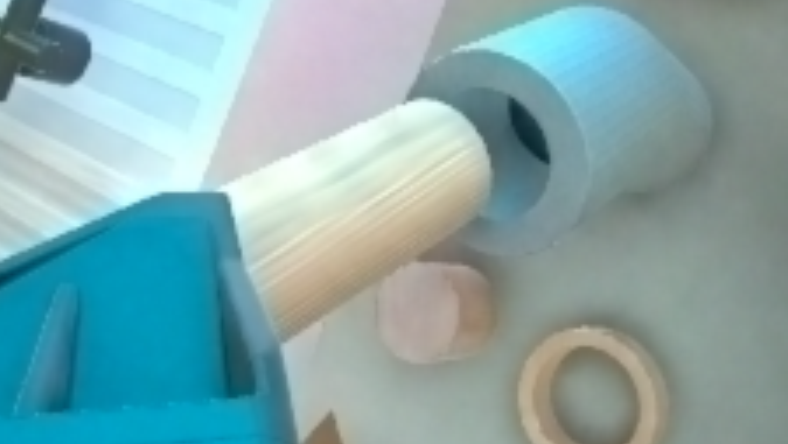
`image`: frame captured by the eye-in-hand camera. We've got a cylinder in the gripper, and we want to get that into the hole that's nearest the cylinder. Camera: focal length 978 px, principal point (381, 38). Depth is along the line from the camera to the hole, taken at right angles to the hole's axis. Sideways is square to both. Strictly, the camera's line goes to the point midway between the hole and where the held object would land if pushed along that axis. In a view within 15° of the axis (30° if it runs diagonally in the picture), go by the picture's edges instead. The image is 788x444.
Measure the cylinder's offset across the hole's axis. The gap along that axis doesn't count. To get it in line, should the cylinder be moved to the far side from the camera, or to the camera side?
To the camera side, 9 mm.
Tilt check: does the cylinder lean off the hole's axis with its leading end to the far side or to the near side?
Near side
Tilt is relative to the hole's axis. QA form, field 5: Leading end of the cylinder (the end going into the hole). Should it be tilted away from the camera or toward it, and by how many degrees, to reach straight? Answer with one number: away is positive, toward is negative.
4°
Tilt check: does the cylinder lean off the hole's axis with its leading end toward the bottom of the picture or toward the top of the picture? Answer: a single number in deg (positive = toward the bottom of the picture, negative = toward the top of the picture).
0
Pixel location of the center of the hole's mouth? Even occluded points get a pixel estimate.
(488, 153)
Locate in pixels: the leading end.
(435, 162)
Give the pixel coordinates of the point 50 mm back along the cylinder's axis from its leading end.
(280, 248)
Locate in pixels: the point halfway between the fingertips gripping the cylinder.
(186, 282)
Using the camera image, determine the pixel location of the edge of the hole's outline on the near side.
(539, 125)
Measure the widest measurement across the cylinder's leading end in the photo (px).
133 px
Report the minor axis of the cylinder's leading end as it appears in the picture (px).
99 px
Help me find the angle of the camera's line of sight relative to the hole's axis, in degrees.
34°
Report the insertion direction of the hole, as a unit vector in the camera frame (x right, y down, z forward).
[0.57, -0.18, 0.80]
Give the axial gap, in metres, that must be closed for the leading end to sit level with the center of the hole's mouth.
0.007 m
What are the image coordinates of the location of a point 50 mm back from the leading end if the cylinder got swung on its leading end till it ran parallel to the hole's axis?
(290, 241)
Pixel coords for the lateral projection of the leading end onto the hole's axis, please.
(473, 162)
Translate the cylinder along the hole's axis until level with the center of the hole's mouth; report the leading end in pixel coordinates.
(450, 154)
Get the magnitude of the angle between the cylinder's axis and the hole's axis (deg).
4°
